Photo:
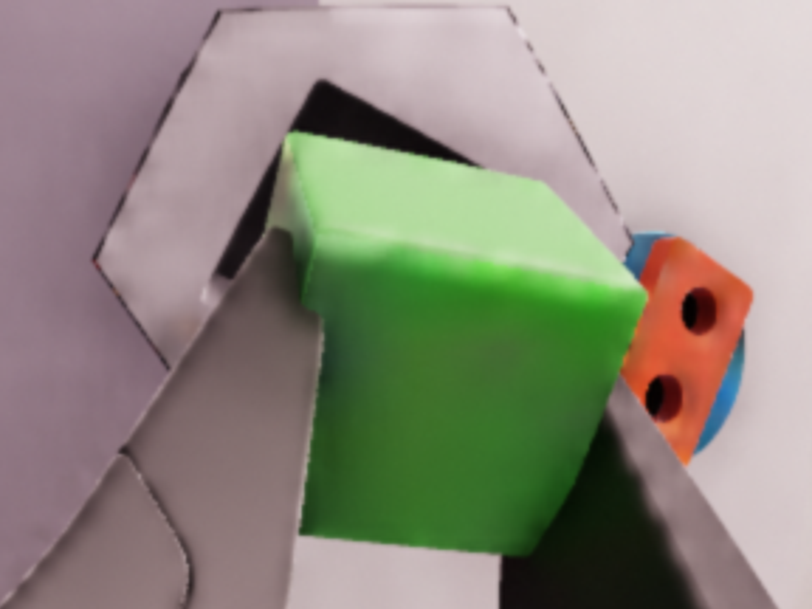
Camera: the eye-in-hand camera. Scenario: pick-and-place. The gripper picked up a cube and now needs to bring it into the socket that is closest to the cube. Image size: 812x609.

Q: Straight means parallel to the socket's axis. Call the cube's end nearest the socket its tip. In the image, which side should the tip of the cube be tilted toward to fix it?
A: Right

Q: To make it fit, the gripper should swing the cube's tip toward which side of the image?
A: Right

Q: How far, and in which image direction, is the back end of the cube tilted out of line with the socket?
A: 4° to the right

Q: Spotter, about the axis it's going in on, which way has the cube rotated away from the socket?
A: Counterclockwise

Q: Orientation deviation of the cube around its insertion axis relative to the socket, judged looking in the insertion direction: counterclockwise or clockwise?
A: counterclockwise

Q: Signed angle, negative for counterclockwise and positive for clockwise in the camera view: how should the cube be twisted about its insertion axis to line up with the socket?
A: 16°

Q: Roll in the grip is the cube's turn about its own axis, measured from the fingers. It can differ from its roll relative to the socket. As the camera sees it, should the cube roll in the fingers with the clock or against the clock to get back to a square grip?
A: with the clock

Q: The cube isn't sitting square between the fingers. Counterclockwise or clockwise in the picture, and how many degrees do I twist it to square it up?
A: Clockwise, 13°

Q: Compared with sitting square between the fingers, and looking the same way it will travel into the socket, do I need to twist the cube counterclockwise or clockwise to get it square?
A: clockwise

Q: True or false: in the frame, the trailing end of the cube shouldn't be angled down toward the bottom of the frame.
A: True

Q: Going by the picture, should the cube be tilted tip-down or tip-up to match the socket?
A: tip-down
